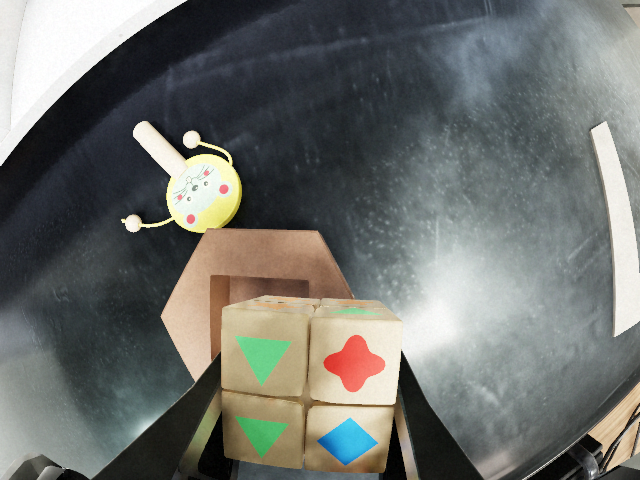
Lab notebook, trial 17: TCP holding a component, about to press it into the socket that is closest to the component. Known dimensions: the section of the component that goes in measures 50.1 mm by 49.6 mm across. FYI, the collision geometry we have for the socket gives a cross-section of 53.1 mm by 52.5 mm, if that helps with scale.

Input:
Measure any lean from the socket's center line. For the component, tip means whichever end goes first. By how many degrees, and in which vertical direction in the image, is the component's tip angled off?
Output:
2.3° down

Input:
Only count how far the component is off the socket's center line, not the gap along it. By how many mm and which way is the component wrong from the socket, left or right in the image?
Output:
33.2 mm right

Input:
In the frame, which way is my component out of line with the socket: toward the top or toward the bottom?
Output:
bottom

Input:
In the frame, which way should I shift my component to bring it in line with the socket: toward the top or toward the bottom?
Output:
top

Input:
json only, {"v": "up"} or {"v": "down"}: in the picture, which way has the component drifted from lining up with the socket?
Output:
{"v": "down"}
